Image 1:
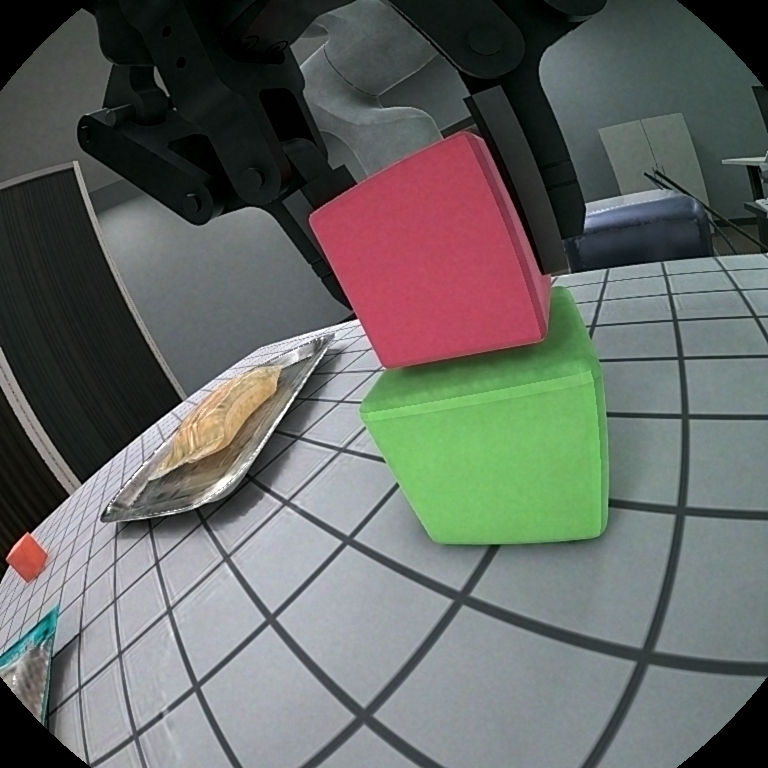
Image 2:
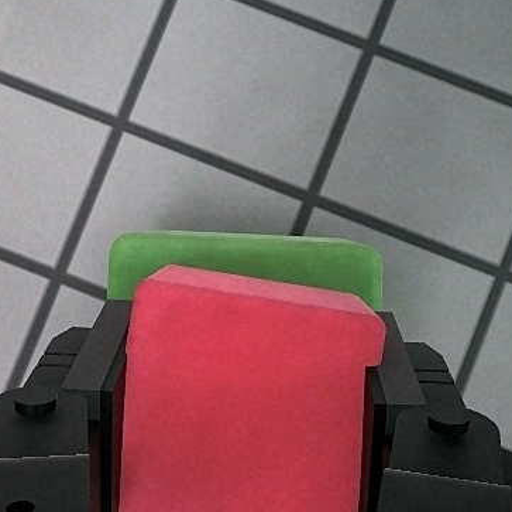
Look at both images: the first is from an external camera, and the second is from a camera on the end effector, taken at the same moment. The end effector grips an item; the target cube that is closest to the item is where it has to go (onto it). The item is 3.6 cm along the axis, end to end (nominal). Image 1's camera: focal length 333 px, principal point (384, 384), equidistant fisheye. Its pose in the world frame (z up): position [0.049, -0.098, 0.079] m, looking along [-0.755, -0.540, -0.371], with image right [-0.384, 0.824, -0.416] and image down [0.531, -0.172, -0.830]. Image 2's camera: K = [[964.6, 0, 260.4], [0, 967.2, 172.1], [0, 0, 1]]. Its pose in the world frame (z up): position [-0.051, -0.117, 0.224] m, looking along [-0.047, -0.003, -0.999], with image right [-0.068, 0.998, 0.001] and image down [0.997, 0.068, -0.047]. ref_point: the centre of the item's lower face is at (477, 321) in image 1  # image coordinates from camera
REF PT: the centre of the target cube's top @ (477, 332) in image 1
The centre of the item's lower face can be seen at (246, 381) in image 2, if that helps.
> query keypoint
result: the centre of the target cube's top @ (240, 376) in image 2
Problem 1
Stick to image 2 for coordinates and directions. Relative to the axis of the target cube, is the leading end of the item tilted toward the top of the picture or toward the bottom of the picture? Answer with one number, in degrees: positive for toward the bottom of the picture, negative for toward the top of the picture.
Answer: -1

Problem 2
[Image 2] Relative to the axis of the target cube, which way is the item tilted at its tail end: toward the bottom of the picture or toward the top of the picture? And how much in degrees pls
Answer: 1 degree down

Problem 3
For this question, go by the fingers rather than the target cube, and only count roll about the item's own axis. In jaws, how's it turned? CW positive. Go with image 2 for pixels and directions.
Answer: +7°

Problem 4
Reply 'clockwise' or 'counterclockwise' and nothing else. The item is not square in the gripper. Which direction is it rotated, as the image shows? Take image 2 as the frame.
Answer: clockwise

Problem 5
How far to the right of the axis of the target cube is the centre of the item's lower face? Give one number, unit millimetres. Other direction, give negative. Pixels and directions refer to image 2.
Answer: 1.1

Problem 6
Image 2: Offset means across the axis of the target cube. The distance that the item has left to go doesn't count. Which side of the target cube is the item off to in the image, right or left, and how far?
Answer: Right, 1.1 mm

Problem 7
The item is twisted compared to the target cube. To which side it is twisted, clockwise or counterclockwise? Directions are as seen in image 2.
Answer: Clockwise
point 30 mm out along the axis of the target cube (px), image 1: (427, 211)
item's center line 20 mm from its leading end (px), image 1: (445, 239)
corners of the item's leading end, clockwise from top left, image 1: (437, 309), (552, 280), (548, 343), (381, 373)
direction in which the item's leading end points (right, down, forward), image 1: [0.42, 0.82, 0.38]
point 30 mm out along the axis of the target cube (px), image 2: (235, 410)
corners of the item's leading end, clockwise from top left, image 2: (163, 262), (361, 295), (329, 500), (129, 467)
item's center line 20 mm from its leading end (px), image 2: (243, 404)
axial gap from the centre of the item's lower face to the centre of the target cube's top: 2.9 mm
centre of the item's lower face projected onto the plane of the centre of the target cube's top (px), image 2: (246, 378)
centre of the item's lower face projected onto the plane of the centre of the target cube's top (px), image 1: (481, 332)

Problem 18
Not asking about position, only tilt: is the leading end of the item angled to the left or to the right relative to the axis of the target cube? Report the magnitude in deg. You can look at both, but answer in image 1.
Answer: 0 degrees

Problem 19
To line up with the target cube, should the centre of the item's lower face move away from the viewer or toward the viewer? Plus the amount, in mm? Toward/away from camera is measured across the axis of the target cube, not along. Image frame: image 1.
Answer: 0.6 mm away
